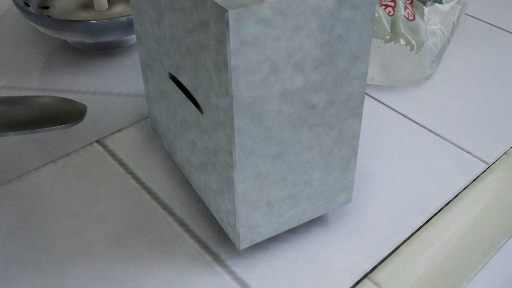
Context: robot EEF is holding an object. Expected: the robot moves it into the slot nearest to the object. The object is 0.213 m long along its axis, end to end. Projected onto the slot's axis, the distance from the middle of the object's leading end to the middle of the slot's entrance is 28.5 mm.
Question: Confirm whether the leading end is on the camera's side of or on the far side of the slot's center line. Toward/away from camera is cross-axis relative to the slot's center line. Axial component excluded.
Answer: far side
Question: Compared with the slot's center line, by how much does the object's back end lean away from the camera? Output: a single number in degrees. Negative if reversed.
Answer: -11.2
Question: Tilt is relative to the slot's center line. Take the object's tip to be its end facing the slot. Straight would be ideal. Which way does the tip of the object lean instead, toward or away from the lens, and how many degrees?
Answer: Away from the lens, 11.2°
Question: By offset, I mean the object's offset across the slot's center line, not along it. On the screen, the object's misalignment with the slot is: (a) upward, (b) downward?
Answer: (a) upward
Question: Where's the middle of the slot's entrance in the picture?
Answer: [184, 90]
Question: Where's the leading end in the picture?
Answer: [86, 107]
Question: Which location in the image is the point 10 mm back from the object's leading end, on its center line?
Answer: [49, 110]
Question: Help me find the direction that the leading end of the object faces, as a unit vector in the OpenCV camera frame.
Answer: [0.81, -0.12, 0.58]
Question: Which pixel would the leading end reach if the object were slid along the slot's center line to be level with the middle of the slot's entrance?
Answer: [178, 82]
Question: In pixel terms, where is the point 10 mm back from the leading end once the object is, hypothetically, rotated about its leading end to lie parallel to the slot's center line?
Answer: [50, 117]
